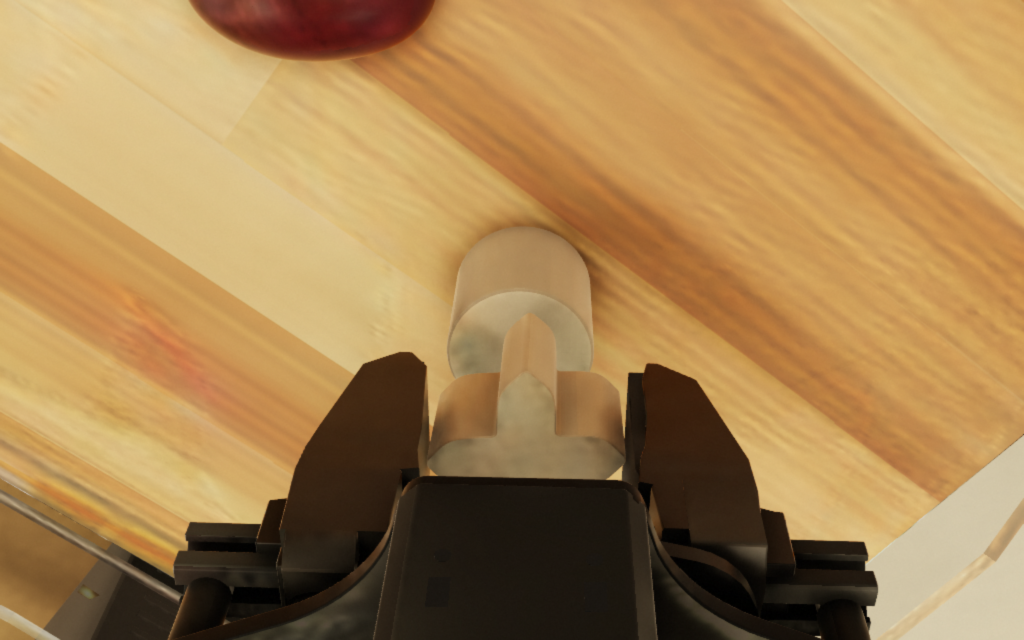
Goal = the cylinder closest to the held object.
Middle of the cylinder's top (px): x=520, y=354
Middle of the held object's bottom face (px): x=529, y=395
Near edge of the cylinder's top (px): x=522, y=288
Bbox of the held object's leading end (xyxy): [435, 308, 623, 476]
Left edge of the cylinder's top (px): x=445, y=351
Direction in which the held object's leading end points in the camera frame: [0.04, -0.40, 0.92]
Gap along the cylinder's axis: 13.6 mm
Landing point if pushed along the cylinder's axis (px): x=530, y=357
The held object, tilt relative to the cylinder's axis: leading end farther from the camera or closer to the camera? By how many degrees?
5° farther
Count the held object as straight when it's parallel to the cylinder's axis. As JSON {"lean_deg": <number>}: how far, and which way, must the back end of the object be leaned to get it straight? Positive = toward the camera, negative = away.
{"lean_deg": -5}
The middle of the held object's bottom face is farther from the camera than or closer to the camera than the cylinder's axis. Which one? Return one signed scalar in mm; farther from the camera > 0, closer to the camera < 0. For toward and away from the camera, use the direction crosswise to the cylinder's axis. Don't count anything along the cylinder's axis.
0.6
